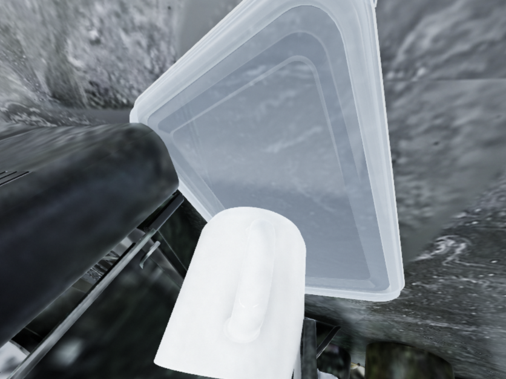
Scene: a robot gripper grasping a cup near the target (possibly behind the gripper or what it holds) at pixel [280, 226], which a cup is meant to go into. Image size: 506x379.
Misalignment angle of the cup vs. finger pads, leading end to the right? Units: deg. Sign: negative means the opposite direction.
0
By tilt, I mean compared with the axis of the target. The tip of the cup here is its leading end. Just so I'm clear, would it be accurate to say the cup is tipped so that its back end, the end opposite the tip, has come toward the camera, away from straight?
No
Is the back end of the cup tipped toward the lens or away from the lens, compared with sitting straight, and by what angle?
Away from the lens, 4°
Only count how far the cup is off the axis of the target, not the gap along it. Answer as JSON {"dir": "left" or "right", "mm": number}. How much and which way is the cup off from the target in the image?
{"dir": "left", "mm": 15}
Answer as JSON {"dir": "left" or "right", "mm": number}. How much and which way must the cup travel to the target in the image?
{"dir": "right", "mm": 15}
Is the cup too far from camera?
Yes
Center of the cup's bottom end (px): (255, 233)
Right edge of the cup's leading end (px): (298, 243)
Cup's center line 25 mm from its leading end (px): (250, 263)
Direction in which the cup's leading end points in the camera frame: [0.12, -0.85, 0.51]
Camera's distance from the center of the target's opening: 15.8 cm
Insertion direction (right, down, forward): [0.34, -0.74, 0.58]
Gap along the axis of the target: 10 mm
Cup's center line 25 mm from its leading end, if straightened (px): (242, 260)
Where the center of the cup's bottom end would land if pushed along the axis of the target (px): (260, 224)
